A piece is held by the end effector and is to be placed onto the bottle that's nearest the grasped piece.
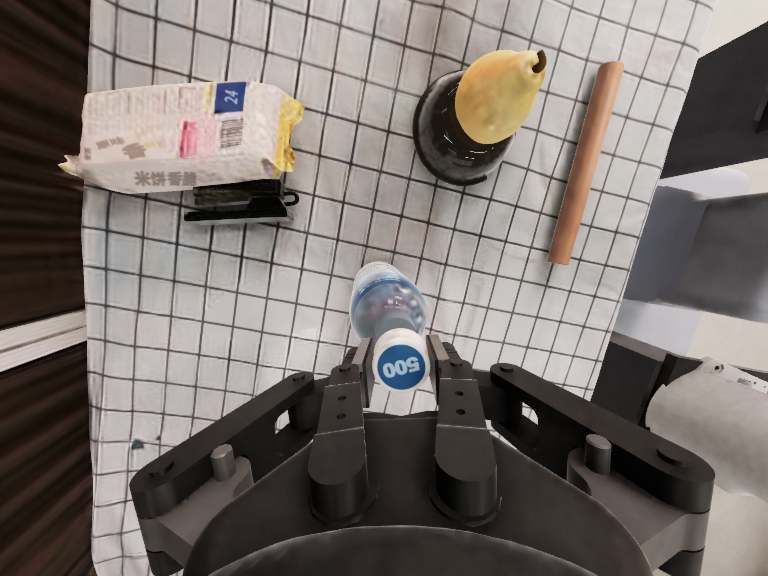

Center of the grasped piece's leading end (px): (400, 354)
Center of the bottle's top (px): (396, 337)
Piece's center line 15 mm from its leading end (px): (401, 365)
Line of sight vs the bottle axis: 22.1 deg
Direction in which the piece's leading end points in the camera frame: [0.05, -0.16, 0.99]
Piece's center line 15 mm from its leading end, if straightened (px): (404, 366)
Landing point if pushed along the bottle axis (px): (397, 344)
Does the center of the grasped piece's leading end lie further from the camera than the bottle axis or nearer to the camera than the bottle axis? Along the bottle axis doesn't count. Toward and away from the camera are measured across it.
Further
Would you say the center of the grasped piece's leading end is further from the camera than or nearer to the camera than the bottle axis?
Further
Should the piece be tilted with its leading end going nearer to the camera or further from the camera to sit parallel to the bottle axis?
Nearer
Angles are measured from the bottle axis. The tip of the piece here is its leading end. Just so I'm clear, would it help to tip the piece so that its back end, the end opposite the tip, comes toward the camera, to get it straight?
No
